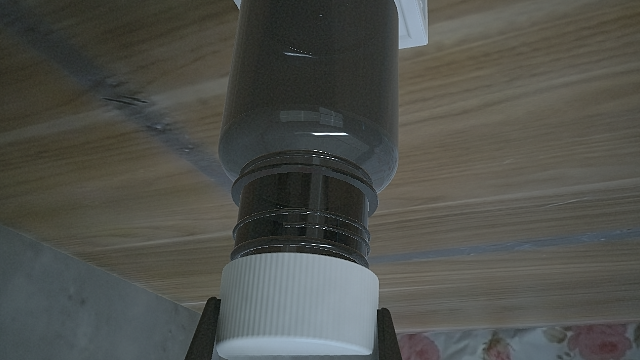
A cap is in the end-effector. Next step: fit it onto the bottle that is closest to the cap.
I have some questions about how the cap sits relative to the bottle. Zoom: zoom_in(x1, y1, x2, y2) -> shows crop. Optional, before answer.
zoom_in(190, 110, 440, 360)
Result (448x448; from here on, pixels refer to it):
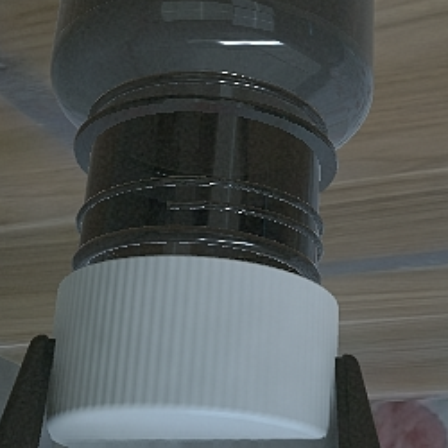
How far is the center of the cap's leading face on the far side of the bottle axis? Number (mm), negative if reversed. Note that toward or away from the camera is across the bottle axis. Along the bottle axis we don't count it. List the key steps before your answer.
Leading end at (198, 302), bottle at (195, 284)
Gap along the axis ≈ 1.8 mm
Pushed straight on, it lands at (199, 289)
Its miss has a component of 5.0 px away from the camera
Scale that way ≈ 2.39 px/mm
Offset = 5.0 / 2.39 = 2.1 mm
=> 2.1
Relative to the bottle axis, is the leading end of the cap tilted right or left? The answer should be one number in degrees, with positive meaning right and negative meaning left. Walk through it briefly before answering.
Leading end at (198, 302)
10 mm back along its center line: (193, 376)
If it were straight, that would be at (192, 376)
The difference has a component of 0.6 px right
At about 7.72 px/mm, that's 0.6 / 7.72 = 0.1 mm
Its tail end leans asin(0.1 / 10) = 1° that way, so its leading end points left
=> -1
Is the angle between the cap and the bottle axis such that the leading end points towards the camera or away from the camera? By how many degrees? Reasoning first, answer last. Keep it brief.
If it were straight, the cap would be seen about 72° from end-on
It's seen about 73° from end-on
Its tail end leans 73 - 72 = 1° away from the camera, so its leading end points towards the camera
=> 1° towards
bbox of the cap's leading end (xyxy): [58, 254, 338, 340]
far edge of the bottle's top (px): (193, 321)
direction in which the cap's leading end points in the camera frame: [0.05, -0.89, 0.44]
